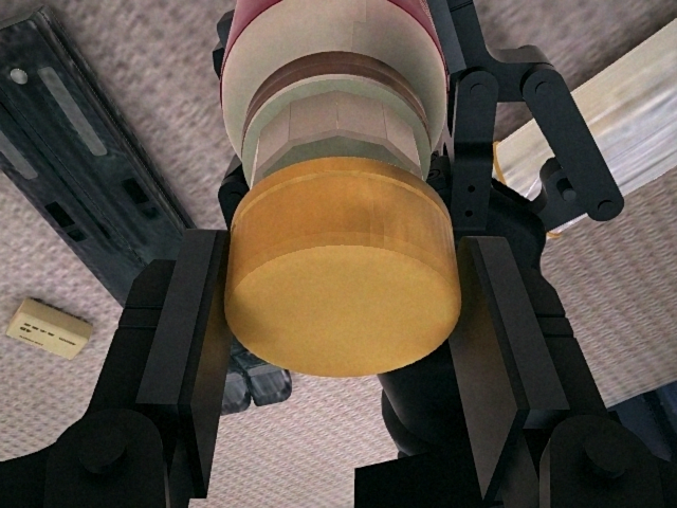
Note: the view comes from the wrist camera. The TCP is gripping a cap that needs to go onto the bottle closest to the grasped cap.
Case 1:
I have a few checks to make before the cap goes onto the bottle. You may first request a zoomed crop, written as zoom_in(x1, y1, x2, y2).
zoom_in(180, 20, 490, 330)
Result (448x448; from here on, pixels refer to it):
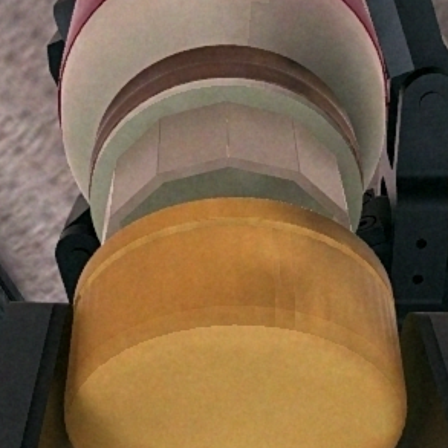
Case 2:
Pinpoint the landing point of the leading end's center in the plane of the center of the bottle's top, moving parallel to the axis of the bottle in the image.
[231, 278]
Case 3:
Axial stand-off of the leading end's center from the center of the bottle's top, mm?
7.7 mm
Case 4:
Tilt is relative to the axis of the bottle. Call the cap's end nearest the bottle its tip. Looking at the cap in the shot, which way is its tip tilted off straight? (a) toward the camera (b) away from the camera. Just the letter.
a
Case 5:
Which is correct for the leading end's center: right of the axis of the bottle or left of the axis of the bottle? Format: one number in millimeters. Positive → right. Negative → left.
+0.4
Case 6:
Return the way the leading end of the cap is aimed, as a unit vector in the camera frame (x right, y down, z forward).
[-0.01, -0.76, 0.65]
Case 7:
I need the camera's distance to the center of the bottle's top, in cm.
11.9 cm
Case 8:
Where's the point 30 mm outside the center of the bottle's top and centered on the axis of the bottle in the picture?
[235, 444]
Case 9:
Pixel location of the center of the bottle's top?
[228, 268]
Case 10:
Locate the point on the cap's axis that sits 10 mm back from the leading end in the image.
[234, 379]
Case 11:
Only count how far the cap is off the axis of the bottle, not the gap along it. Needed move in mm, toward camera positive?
1.6 mm
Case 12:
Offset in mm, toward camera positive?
-1.6 mm
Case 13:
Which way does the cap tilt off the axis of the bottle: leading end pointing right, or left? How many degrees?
1° right
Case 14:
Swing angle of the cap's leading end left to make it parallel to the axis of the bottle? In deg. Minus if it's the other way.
+1
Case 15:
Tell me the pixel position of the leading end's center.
[233, 317]
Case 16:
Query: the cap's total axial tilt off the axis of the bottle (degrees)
7
